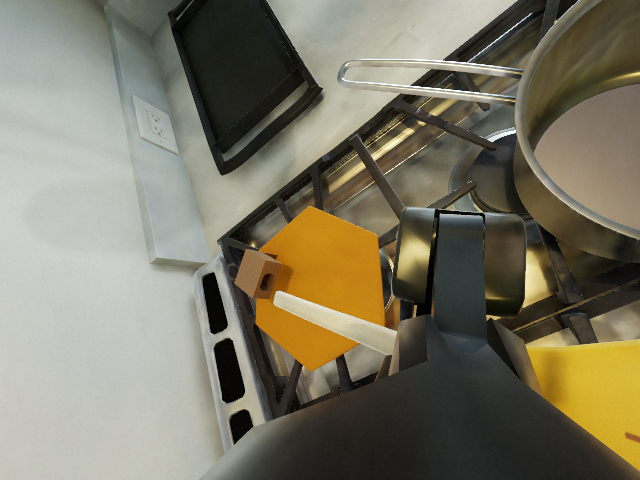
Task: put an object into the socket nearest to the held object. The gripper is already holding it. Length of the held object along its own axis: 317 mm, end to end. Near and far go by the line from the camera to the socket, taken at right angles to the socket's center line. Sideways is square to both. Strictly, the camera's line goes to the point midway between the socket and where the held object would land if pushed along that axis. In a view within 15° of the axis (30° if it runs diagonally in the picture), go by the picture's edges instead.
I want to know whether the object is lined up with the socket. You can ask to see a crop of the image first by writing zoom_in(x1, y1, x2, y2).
zoom_in(240, 250, 340, 350)
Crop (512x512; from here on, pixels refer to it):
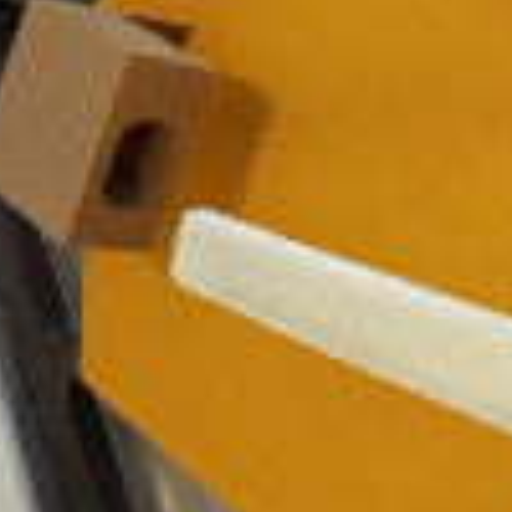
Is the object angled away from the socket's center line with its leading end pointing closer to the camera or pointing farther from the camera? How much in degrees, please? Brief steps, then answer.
Leading end at (187, 244)
50 mm back along its center line: (336, 302)
If it were straight, that would be at (346, 362)
The difference has a component of 35.7 px closer to the camera
At about 3.78 px/mm, that's 35.7 / 3.78 = 9.4 mm
Its rear end leans asin(9.4 / 50) = 11° that way, so its leading end points farther from the camera
=> Farther, 11°
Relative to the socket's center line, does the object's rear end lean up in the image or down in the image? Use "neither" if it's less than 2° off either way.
Up
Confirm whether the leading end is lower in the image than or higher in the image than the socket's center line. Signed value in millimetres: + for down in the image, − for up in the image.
+7.1
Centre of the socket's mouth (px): (138, 164)
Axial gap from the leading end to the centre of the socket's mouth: 27.5 mm
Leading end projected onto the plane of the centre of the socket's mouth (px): (115, 191)
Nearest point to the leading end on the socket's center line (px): (211, 215)
